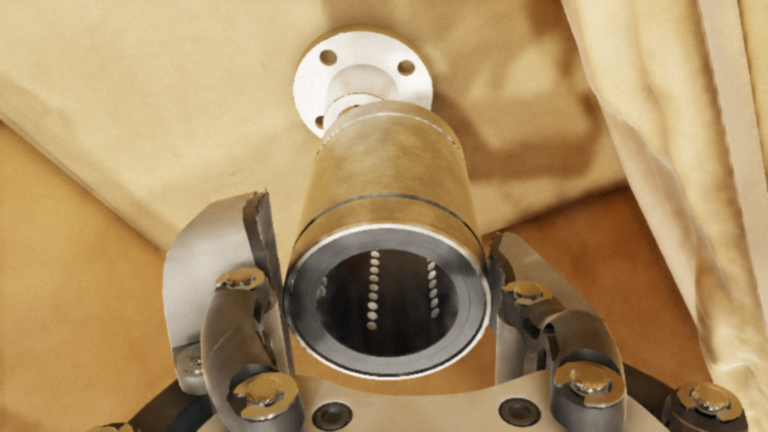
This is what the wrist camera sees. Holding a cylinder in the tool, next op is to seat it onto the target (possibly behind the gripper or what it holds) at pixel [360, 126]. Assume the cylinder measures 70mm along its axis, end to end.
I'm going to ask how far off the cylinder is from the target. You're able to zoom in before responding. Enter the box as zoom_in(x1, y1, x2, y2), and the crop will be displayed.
zoom_in(230, 0, 630, 400)
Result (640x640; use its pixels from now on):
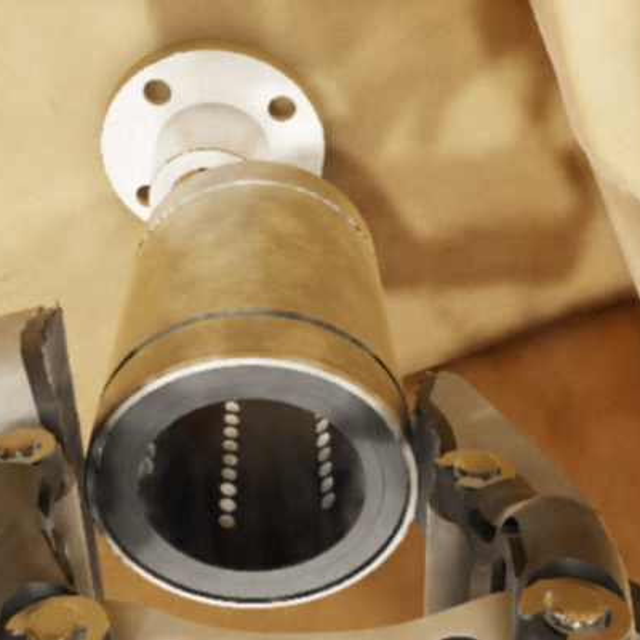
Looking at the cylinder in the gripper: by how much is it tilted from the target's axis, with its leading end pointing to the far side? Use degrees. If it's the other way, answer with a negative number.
+11
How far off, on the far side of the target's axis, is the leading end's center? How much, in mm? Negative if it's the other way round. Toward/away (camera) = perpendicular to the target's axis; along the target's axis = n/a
+2
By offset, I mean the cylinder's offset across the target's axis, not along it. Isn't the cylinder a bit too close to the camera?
No
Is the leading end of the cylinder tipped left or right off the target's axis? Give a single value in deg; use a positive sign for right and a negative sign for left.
+1
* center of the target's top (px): [209, 202]
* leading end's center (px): [255, 271]
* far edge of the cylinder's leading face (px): [249, 370]
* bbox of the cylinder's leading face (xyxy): [136, 159, 375, 370]
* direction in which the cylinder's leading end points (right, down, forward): [0.02, -0.55, 0.84]
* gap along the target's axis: 23 mm
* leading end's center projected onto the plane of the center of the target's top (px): [255, 209]
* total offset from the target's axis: 11 mm
